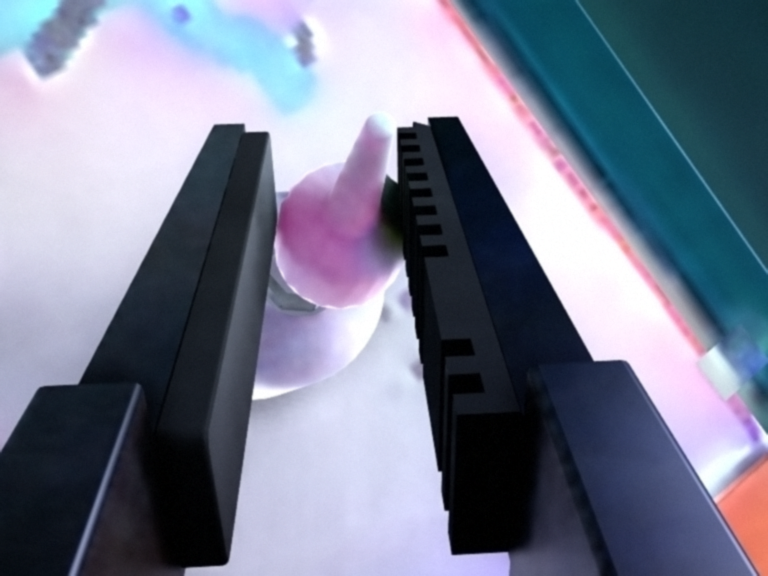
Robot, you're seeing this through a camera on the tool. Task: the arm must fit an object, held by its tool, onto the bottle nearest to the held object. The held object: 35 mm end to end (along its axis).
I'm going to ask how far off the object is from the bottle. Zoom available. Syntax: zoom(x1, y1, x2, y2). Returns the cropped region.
zoom(150, 140, 430, 420)
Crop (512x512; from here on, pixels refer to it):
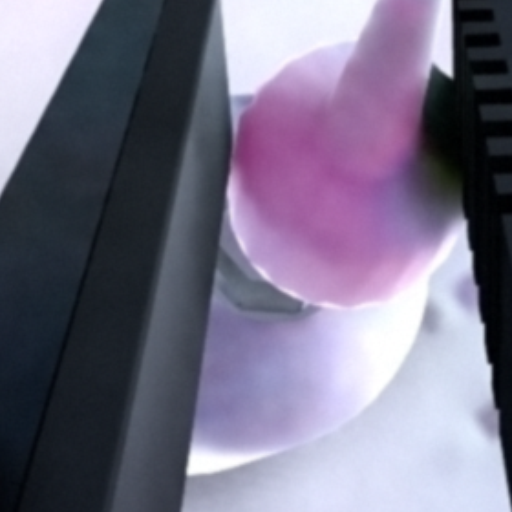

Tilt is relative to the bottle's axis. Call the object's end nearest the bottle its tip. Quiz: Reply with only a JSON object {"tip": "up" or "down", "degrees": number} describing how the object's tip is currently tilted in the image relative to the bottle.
{"tip": "down", "degrees": 5}

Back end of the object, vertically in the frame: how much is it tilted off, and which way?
5°, up

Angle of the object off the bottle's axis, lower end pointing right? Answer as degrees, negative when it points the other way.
1

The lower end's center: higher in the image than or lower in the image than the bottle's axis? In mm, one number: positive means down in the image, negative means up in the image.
1.0

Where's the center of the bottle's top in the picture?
(277, 226)

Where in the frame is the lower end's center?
(342, 200)

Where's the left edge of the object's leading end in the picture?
(224, 195)

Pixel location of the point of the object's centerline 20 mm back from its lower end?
(376, 88)

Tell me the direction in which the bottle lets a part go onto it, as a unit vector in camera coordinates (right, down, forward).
[-0.18, 0.19, 0.97]

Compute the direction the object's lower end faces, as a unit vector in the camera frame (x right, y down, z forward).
[-0.15, 0.28, 0.95]

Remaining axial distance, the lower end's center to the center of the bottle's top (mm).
Hard to tell from nearly end-on: roughly 5 to 17 mm. A side view would help.

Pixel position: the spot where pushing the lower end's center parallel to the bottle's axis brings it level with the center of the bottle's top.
(322, 240)
